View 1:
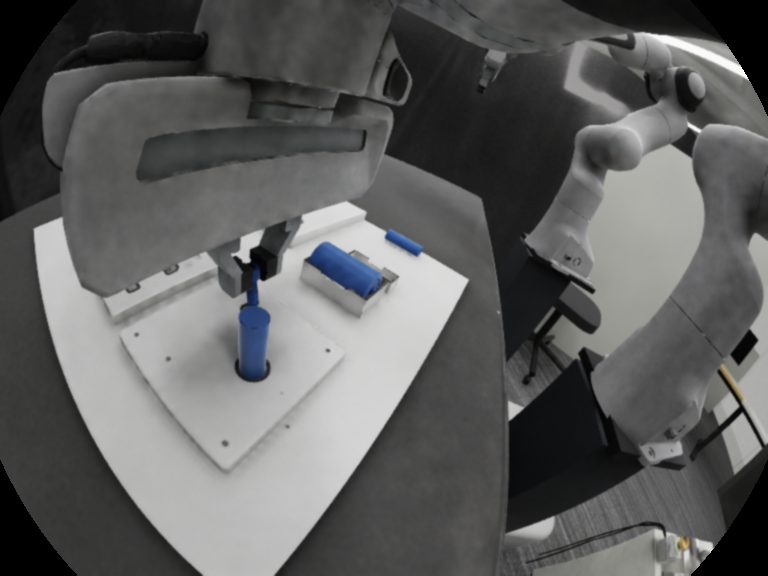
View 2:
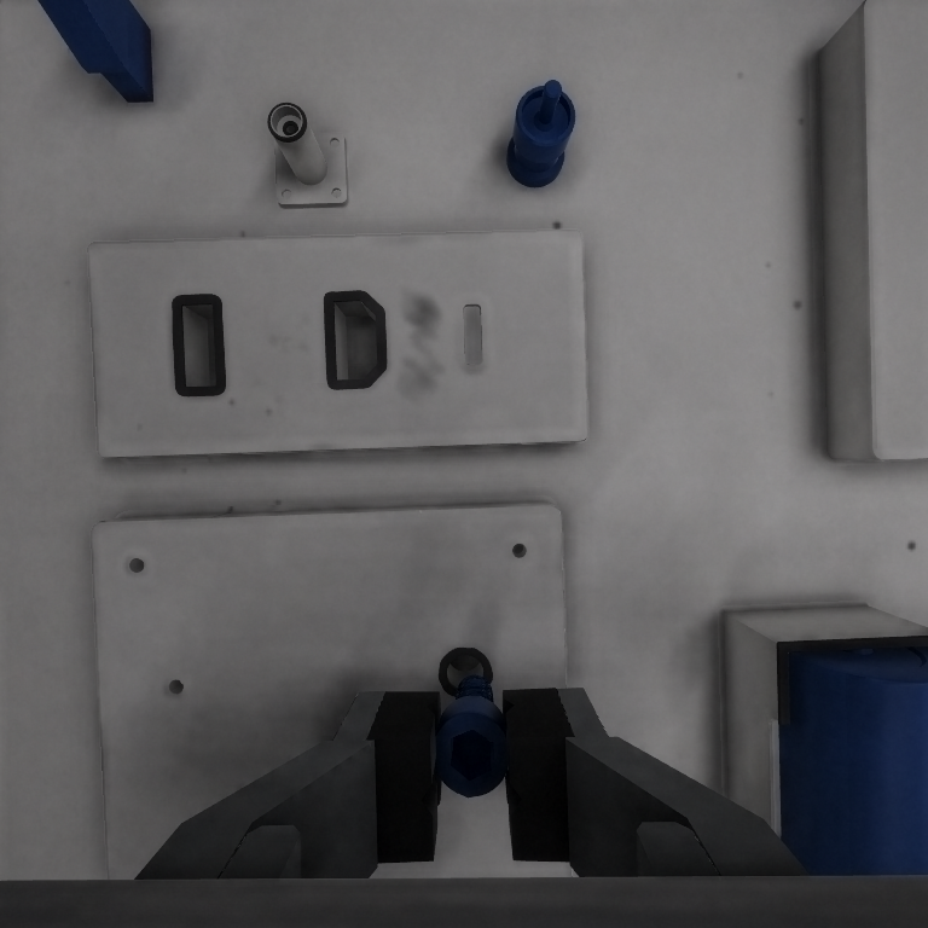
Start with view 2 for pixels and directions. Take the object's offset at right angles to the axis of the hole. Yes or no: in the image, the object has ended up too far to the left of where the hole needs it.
No

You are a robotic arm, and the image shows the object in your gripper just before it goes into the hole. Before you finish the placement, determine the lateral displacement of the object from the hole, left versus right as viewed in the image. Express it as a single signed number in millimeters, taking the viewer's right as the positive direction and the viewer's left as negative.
+1.9 mm

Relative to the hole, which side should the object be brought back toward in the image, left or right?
Left

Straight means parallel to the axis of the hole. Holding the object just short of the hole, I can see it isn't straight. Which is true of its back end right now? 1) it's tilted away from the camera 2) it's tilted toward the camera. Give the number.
2

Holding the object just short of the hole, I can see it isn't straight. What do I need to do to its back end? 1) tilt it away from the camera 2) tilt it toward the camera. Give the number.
1

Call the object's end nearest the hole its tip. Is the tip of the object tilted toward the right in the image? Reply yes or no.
yes

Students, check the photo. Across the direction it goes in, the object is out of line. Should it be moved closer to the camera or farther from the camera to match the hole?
Closer

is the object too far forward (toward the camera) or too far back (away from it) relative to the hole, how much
too far back, 2.0 mm

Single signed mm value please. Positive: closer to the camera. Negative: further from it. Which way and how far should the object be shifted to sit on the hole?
2.0
